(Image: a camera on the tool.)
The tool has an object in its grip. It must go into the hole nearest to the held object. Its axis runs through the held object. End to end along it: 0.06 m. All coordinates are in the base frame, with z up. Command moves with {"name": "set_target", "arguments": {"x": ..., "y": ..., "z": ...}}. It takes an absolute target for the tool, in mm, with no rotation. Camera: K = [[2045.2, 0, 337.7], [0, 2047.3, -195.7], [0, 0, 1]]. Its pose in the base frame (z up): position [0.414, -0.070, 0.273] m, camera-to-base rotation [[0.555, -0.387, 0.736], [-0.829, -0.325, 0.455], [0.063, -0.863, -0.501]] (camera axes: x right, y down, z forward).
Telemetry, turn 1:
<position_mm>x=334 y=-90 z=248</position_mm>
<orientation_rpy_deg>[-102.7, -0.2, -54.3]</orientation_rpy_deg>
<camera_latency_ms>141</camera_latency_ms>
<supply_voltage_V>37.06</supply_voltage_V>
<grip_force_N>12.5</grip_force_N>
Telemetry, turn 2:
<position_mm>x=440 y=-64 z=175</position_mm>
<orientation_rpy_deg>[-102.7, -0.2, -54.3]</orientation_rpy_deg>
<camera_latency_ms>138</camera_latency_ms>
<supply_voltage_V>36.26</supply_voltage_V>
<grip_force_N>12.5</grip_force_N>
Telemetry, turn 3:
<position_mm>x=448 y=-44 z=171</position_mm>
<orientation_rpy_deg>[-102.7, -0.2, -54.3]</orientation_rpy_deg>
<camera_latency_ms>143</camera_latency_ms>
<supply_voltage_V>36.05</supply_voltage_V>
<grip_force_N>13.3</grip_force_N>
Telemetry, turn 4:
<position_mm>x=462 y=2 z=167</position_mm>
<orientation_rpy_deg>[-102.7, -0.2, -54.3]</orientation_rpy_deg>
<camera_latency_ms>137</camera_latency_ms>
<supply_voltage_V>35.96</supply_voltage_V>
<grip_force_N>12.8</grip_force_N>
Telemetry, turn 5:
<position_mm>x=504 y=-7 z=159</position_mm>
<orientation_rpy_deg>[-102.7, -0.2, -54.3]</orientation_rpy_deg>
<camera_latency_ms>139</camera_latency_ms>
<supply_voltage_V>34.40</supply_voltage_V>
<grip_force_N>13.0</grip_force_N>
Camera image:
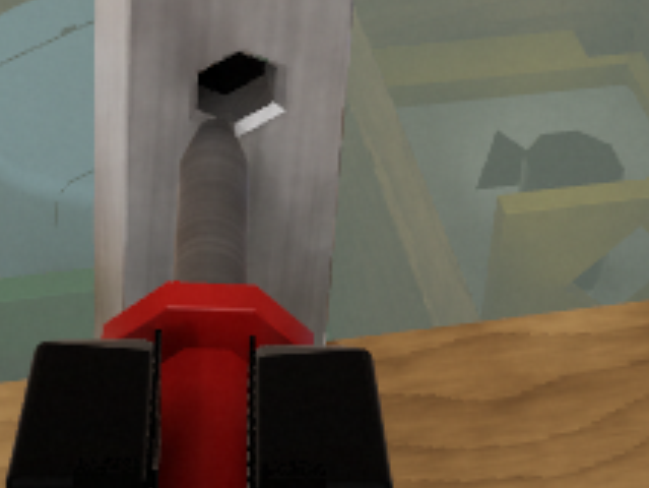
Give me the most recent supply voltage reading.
34.40 V
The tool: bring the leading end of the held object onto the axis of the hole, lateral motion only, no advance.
{"name": "set_target", "arguments": {"x": 505, "y": -8, "z": 162}}
